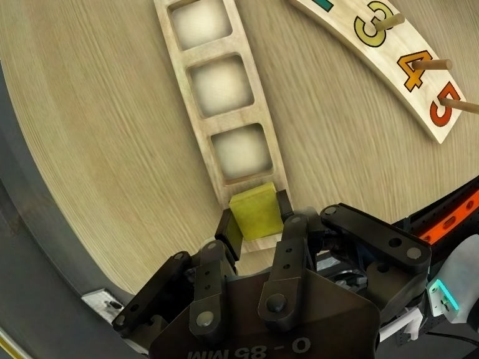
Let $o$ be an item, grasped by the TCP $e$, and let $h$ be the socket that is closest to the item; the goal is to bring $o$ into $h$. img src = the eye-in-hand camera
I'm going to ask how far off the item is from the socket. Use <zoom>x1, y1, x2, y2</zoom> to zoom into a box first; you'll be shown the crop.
<zoom>190, 130, 320, 260</zoom>
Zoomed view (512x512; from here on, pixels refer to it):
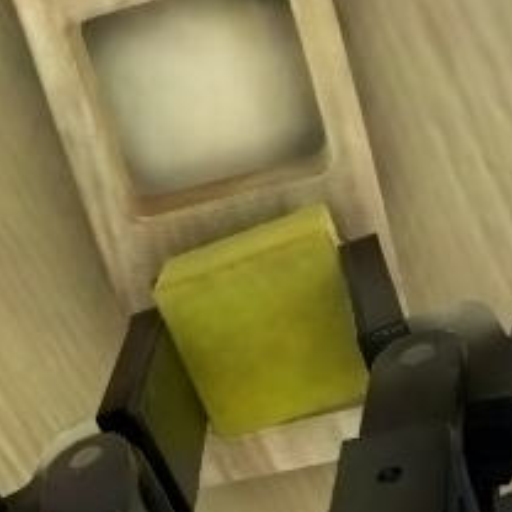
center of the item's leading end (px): (274, 304)
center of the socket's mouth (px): (274, 342)
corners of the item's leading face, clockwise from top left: (164, 259), (324, 200), (381, 347), (227, 399)
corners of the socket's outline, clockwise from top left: (147, 278), (353, 230), (392, 400), (203, 440)
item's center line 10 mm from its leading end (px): (272, 325)
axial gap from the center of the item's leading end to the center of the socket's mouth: 6.0 mm
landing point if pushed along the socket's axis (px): (273, 290)
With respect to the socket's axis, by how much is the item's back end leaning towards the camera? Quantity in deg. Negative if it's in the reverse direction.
5
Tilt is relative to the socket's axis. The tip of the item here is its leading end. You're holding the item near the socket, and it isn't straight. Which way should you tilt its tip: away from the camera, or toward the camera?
toward
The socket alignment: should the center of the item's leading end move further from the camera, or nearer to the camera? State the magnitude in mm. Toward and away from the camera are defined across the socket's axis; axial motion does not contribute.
11.4 mm further
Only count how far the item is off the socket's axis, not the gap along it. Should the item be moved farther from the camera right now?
Yes
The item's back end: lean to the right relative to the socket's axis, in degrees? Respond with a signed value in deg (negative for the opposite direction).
-3
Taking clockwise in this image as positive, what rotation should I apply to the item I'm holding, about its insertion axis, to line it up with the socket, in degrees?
+7°
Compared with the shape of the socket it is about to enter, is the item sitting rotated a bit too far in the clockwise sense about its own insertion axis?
No
